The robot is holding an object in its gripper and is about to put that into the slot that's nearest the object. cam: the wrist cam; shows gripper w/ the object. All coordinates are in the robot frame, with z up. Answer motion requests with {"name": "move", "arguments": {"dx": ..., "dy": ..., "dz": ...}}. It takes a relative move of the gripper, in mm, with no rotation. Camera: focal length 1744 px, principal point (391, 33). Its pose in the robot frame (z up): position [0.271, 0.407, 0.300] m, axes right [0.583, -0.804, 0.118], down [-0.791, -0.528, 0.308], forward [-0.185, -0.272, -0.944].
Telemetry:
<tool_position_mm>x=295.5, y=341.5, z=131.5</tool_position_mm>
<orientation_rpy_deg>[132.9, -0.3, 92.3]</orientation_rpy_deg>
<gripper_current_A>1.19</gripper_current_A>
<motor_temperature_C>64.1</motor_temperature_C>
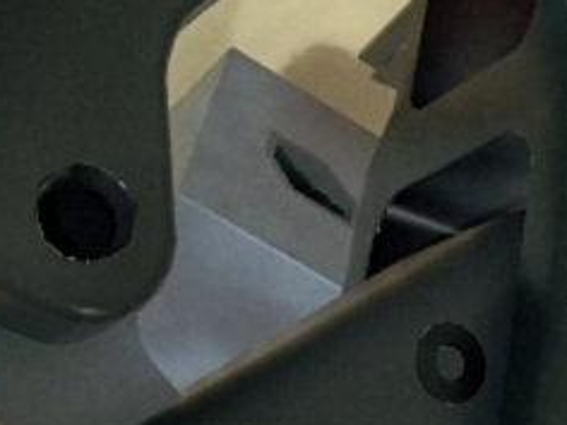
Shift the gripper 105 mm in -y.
{"name": "move", "arguments": {"dx": 0.0, "dy": -105.0, "dz": 0.0}}
